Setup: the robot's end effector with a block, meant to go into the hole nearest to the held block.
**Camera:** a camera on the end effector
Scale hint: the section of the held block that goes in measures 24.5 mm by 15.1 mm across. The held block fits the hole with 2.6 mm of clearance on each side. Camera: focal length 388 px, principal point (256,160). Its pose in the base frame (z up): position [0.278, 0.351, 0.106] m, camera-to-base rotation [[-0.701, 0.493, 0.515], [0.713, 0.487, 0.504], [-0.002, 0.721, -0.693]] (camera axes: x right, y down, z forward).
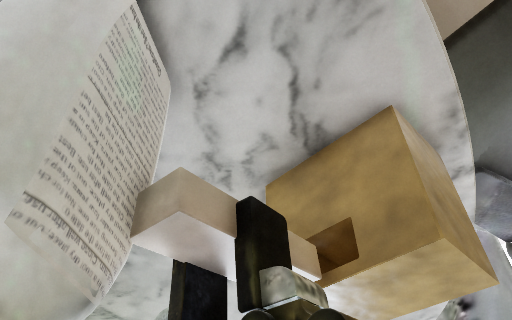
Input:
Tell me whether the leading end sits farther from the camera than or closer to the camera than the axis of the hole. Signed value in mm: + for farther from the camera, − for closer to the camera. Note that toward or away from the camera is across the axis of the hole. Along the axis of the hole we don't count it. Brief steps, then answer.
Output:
Leading end at (295,271), hole at (326,249)
Gap along the axis ≈ 7.6 mm
Pushed straight in, it lands at (306,277)
Its miss has a component of 5.4 px farther from the camera
Scale that way ≈ 1.7 px/mm
Offset = 5.4 / 1.7 = 3.2 mm
Final answer: 3.2
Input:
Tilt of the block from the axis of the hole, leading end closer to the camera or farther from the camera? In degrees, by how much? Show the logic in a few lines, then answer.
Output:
If it were straight, the block would be seen about 47° from end-on
It's seen about 37° from end-on
Its tail end leans 47 - 37 = 10° closer to the camera, so its leading end points farther from the camera
Final answer: 10° farther
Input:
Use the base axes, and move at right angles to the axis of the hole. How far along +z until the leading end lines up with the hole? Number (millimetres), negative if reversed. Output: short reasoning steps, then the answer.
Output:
Move down in the image ≈ -14.6 mm, along [0.68, 0.00, 0.73]
Move farther from the camera ≈ -3.2 mm, along [0.73, 0.00, -0.68]
z: -14.6 × 0.73 + -3.2 × -0.68 = -8.5 mm
Final answer: -8.5
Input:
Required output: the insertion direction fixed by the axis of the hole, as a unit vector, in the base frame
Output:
[0.00, 1.00, 0.00]
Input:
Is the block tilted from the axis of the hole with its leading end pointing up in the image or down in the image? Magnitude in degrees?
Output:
1° up
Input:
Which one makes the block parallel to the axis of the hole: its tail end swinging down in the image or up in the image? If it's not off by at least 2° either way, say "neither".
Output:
neither
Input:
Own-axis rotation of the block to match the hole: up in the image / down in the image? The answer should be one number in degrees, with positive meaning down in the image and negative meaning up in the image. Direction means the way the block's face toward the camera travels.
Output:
0
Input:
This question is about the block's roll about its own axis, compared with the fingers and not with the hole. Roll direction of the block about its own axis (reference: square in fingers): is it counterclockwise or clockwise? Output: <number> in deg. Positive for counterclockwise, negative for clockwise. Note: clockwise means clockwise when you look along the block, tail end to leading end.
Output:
1
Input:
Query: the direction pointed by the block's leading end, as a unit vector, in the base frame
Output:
[0.12, 0.99, -0.12]
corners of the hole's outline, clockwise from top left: (298,242), (350,216), (359,257), (302,282)
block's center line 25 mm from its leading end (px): (258,254)
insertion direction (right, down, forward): [0.71, 0.49, 0.50]
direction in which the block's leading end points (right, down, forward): [0.62, 0.45, 0.64]
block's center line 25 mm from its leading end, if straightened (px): (252,249)
